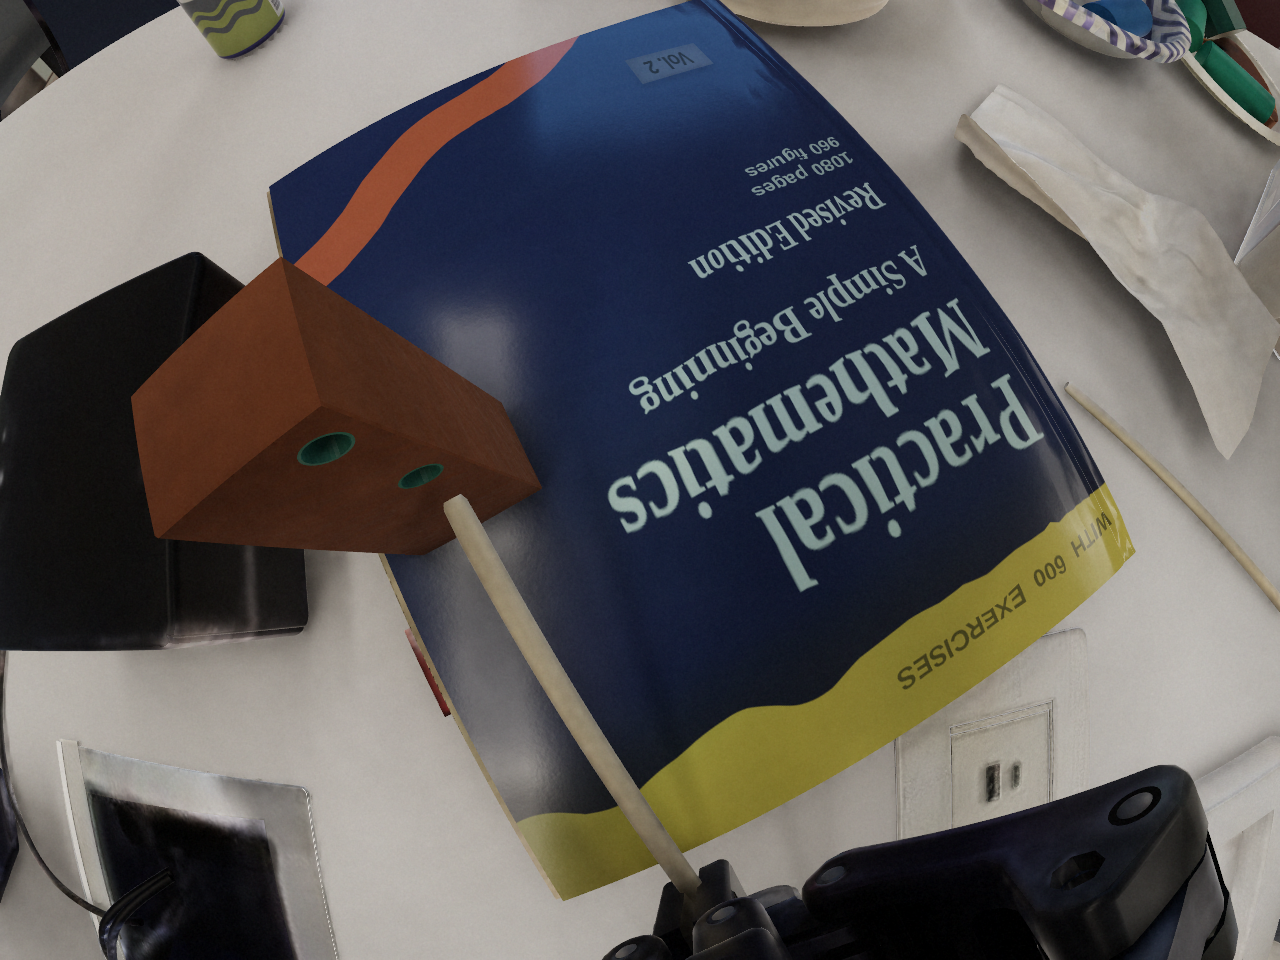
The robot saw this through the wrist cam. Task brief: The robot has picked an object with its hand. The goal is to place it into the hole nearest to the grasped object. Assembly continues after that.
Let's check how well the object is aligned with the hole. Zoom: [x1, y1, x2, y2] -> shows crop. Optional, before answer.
[350, 390, 550, 590]
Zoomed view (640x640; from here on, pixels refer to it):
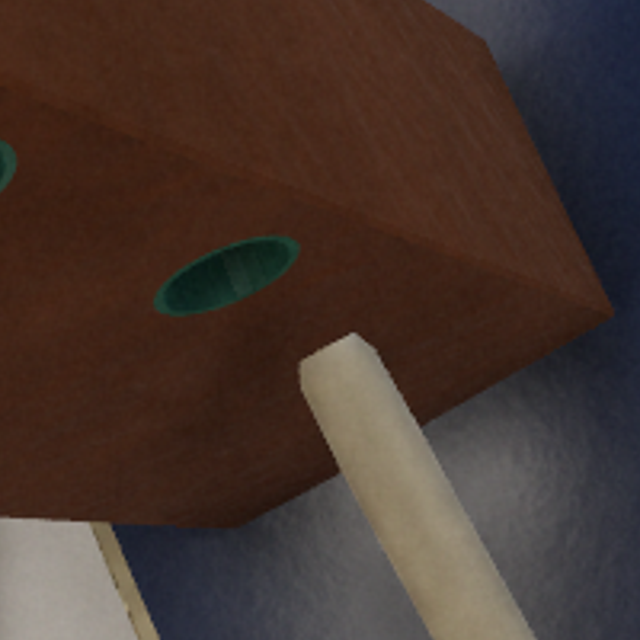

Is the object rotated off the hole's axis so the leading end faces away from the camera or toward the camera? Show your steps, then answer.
If it were straight, the object would be seen about 73° from end-on
It's seen about 90° from end-on
Its rear end leans 90 - 73 = 17° away from the camera, so its leading end points toward the camera
Answer: Toward

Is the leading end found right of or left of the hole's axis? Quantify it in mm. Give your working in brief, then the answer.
Leading end at x=326, y=347, hole at x=227, y=276
Gap along the axis ≈ 5.9 mm
Pushed straight in, it lands at x=284, y=248
Its miss has a component of 63.6 px right
Scale that way ≈ 18.83 px/mm
Offset = 63.6 / 18.83 = 3.4 mm
Answer: Right, 3.4 mm

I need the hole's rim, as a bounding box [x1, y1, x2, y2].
[162, 240, 290, 311]

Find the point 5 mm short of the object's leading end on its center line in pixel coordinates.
x=371, y=432

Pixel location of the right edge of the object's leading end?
x=363, y=327

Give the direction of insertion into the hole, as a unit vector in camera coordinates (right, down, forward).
[-0.46, -0.87, 0.20]

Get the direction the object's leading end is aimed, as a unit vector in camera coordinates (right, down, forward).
[-0.45, -0.89, -0.11]

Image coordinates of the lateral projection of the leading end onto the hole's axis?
x=268, y=375
